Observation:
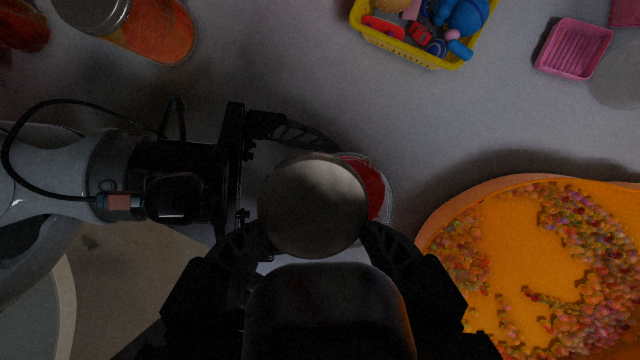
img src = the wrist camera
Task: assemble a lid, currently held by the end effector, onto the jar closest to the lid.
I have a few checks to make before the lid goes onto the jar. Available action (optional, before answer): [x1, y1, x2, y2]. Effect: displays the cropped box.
[160, 50, 450, 340]
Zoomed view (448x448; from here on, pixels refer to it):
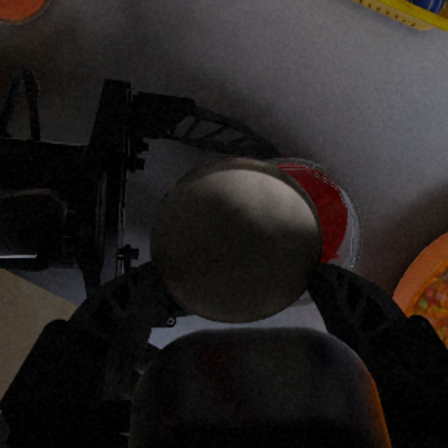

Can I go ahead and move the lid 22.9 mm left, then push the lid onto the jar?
Not yet. That move goes the wrong way. Tilt the lid's tail end 12.3° left and 9.4° up in the image, pivoting on its leading end. Shift the lid 22.9 mm right. Then slide it straight on.

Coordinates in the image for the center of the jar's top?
(284, 236)

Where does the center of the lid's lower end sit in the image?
(237, 241)

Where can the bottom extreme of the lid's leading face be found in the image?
(236, 315)

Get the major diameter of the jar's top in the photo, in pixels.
153 px

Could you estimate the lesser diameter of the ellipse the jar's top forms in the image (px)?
147 px

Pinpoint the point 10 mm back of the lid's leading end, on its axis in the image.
(237, 250)

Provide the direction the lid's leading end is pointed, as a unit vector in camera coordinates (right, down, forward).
[-0.05, -0.29, 0.96]

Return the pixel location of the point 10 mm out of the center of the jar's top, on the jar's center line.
(283, 240)

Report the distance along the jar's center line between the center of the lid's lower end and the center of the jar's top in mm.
Unclear when looking along the axis: probably 12 to 33 mm. A side view would settle it.

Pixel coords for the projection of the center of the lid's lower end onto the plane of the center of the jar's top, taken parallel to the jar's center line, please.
(243, 233)

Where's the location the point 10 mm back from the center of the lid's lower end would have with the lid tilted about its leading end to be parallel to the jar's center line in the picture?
(233, 246)

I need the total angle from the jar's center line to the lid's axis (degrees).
15.6°
